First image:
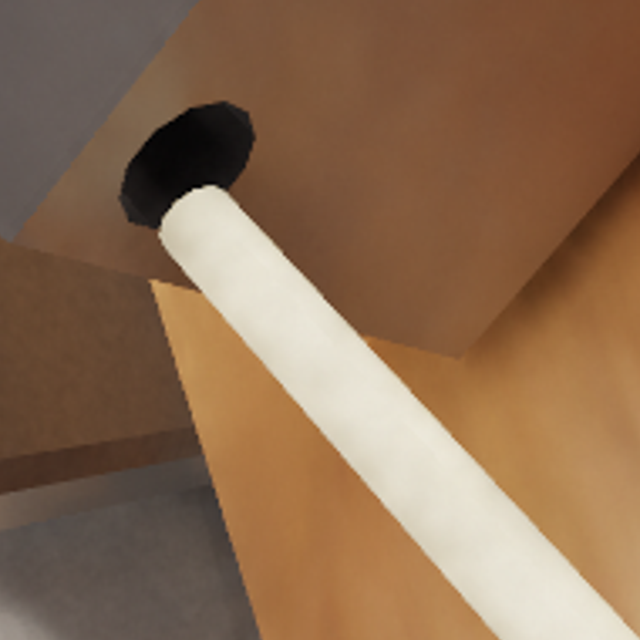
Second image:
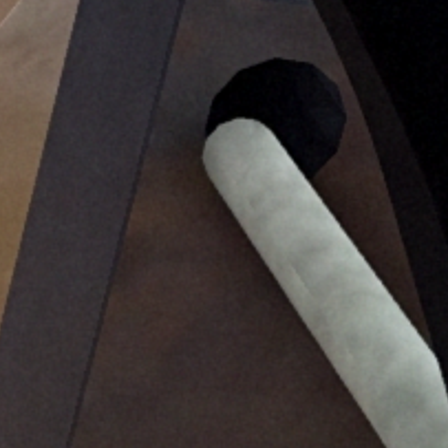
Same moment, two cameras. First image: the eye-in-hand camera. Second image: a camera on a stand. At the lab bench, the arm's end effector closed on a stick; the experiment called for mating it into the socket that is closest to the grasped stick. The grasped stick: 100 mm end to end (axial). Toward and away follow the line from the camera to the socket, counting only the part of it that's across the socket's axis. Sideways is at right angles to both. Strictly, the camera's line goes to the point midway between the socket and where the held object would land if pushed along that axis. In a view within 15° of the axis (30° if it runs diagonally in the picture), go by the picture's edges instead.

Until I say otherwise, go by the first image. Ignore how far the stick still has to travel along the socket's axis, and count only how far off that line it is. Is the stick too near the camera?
No

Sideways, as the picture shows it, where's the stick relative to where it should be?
Too far left

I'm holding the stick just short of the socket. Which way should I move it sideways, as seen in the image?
Right.
